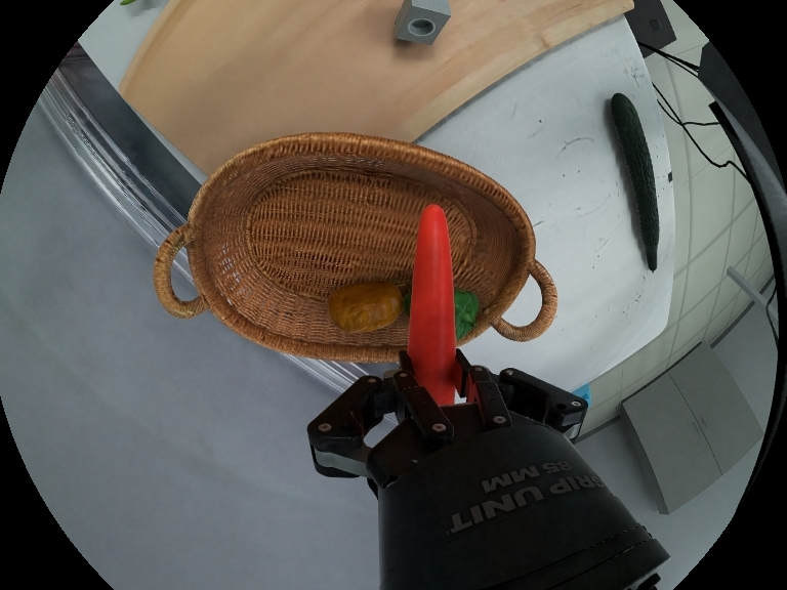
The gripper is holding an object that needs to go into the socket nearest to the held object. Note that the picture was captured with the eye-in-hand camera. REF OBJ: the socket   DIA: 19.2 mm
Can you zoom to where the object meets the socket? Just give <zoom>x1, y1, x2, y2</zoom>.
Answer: <zoom>260, 0, 670, 410</zoom>
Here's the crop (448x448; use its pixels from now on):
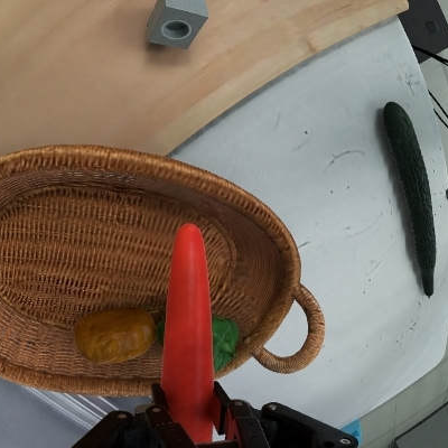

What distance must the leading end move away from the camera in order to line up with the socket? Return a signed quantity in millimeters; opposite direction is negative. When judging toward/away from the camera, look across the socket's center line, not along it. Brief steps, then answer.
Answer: Leading end at (188, 223), socket at (176, 29)
Gap along the axis ≈ 160.3 mm
Pushed straight in, it lands at (174, 32)
Its miss has a component of 2.1 px away from the camera
Scale that way ≈ 0.87 px/mm
Offset = 2.1 / 0.87 = 2.4 mm
Answer: -2.4

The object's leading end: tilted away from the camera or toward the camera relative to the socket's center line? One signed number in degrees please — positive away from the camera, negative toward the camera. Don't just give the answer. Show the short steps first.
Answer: If it were straight, the object would be seen about 77° from end-on
It's seen about 86° from end-on
Its rear end leans 86 - 77 = 9° away from the camera, so its leading end points toward the camera
Answer: -9
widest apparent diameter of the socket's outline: 26 px
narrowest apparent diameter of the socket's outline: 17 px
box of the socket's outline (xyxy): [163, 21, 189, 38]
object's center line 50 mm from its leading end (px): (190, 307)
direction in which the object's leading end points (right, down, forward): [-0.04, -0.97, -0.25]
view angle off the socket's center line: 41°
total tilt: 9°
